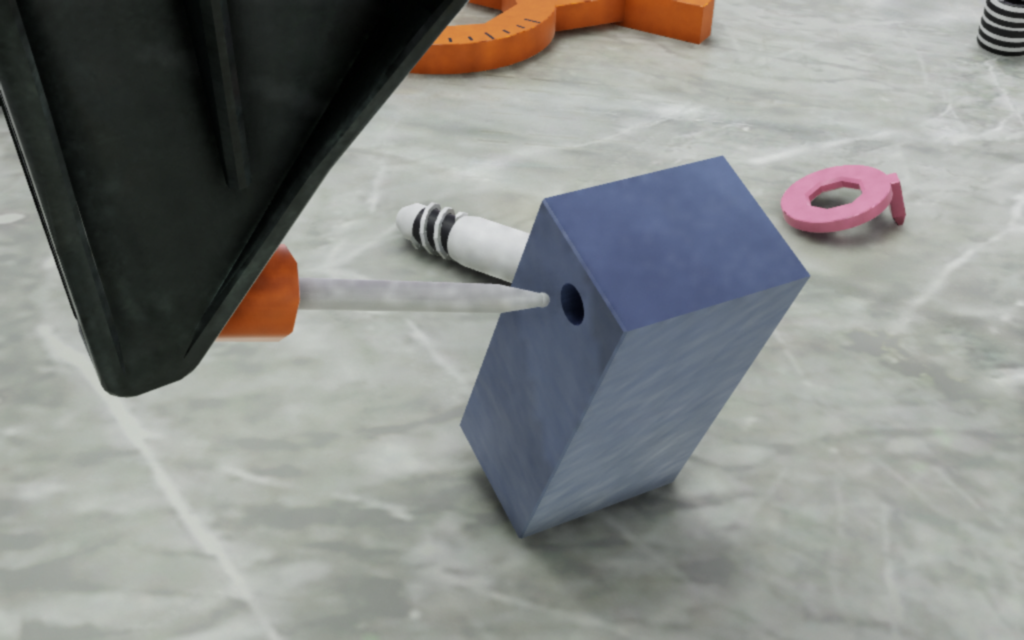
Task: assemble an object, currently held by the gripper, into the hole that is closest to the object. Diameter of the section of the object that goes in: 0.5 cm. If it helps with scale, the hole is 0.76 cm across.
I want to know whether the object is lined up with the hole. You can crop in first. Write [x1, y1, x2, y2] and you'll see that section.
[420, 220, 660, 460]
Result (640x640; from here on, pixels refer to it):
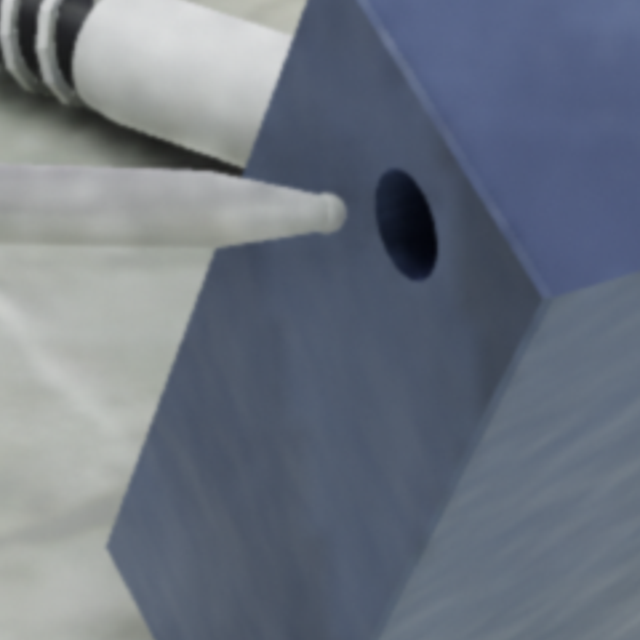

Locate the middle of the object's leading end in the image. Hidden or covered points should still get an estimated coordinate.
[343, 213]

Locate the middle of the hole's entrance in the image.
[405, 225]

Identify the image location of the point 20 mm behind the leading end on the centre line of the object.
[70, 206]

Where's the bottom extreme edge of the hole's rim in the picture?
[421, 281]

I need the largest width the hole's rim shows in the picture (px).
117 px

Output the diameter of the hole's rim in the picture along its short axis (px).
55 px

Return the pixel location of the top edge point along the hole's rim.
[389, 168]

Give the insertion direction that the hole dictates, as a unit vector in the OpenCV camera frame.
[0.87, -0.25, 0.43]

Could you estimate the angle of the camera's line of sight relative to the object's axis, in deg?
58°

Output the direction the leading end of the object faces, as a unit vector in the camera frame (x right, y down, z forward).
[0.86, 0.01, 0.51]

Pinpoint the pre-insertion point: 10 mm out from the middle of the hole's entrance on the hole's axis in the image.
[274, 262]

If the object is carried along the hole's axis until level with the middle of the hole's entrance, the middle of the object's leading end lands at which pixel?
[397, 198]

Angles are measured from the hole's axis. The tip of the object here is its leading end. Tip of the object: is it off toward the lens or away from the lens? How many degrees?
Away from the lens, 6°

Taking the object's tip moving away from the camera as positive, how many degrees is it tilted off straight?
6°

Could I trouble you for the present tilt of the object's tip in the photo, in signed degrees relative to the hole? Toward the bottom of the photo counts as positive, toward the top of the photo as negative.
+14°

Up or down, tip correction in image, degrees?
Up 14°
